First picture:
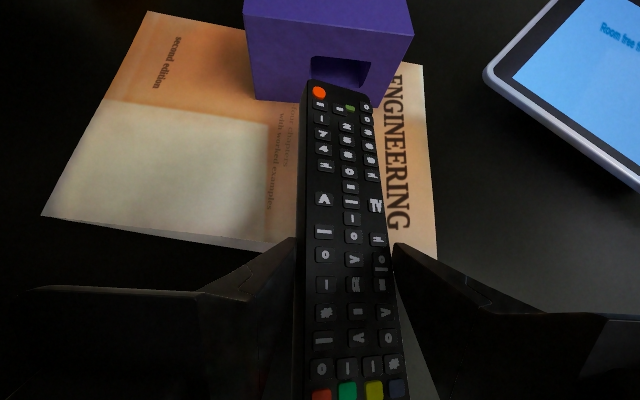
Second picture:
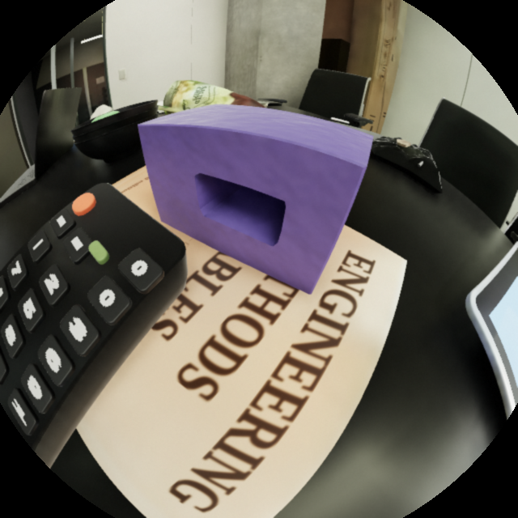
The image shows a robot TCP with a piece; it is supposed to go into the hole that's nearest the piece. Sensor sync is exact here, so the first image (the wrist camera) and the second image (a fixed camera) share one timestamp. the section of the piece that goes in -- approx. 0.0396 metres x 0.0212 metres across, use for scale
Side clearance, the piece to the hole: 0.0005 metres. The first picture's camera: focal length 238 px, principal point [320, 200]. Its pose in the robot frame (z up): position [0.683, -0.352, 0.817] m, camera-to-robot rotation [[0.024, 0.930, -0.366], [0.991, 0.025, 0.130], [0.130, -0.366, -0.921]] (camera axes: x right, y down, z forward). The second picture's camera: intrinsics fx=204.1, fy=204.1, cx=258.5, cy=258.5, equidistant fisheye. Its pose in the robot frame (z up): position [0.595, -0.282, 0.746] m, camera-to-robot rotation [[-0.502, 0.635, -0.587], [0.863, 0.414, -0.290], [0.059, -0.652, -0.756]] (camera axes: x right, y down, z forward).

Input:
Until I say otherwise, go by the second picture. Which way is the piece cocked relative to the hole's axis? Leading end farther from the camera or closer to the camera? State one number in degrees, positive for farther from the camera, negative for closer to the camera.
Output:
-1.0
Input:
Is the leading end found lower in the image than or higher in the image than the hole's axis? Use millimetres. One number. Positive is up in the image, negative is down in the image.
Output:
13.2
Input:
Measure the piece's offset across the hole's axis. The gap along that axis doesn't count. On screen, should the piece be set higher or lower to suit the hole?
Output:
lower
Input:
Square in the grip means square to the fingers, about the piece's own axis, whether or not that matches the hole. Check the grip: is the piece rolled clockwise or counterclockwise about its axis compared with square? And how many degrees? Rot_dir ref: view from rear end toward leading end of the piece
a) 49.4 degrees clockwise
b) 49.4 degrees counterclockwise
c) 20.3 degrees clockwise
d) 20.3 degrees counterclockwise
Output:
c
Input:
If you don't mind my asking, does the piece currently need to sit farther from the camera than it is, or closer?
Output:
farther
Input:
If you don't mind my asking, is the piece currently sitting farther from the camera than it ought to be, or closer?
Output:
closer
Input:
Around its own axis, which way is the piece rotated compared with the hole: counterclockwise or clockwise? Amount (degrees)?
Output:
clockwise, 13.4 degrees
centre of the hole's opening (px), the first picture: [338, 73]
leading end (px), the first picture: [333, 97]
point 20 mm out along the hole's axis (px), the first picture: [340, 95]
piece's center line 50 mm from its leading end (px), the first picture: [337, 173]
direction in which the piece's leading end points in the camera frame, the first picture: [-0.02, -0.94, 0.35]
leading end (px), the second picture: [145, 228]
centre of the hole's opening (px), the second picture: [234, 208]
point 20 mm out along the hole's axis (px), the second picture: [199, 238]
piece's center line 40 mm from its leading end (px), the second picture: [44, 329]
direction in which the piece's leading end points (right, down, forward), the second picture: [0.51, -0.64, 0.57]
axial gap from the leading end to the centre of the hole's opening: 33.6 mm
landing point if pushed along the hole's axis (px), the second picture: [218, 177]
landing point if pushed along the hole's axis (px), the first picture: [331, 56]
